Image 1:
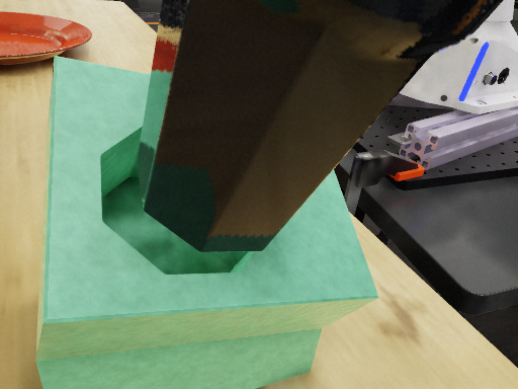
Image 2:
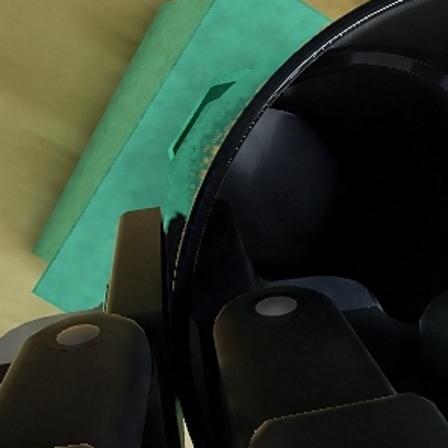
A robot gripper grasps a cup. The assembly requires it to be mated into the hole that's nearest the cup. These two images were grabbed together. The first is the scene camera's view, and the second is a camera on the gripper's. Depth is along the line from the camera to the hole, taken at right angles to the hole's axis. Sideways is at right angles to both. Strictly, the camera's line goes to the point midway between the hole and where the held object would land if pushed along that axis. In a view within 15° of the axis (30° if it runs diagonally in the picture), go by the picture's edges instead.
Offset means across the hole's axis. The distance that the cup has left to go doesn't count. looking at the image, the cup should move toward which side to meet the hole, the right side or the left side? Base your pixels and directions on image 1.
the left side
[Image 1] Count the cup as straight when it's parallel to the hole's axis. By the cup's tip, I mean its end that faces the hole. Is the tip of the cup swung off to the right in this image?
Yes.
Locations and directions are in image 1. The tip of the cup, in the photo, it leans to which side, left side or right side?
right
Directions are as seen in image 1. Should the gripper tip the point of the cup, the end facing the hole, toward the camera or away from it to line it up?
Away from it
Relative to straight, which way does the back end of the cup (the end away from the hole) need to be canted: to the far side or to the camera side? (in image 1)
Camera side
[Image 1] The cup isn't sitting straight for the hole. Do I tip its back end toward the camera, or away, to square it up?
Toward
